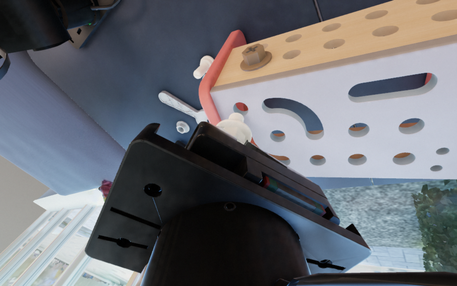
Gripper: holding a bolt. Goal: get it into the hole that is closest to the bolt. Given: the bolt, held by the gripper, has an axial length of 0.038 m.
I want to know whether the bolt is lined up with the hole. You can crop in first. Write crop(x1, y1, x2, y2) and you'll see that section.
crop(190, 60, 290, 160)
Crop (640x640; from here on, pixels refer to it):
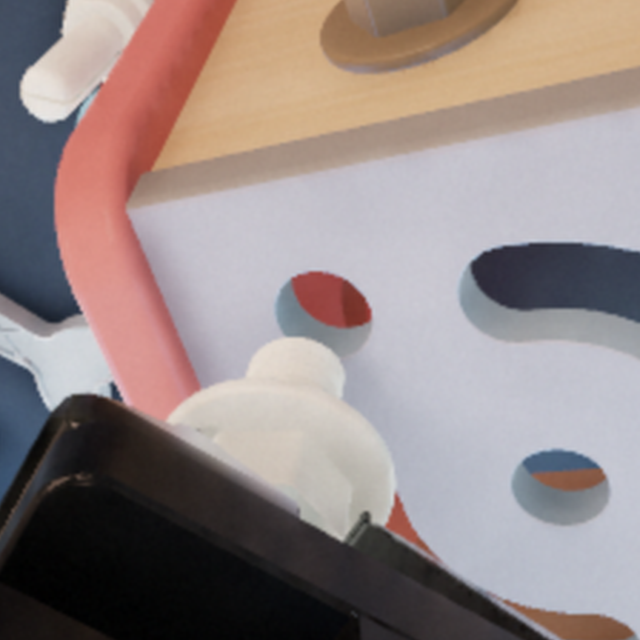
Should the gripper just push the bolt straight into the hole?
Not yet. Swing the bolt's tail end 8 degrees to the left and 3 degrees further from the camera, pivoting on its leading end. Shift the bolt 0.3 cm nearer to the camera. Then push it straight in.
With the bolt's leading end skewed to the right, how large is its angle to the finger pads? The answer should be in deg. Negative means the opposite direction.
0
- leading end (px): (301, 368)
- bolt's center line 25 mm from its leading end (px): (277, 475)
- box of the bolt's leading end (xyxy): [258, 332, 343, 403]
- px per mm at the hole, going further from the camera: 5.4
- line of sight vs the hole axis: 36 degrees
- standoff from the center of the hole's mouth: 1.0 cm
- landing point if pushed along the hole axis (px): (319, 331)
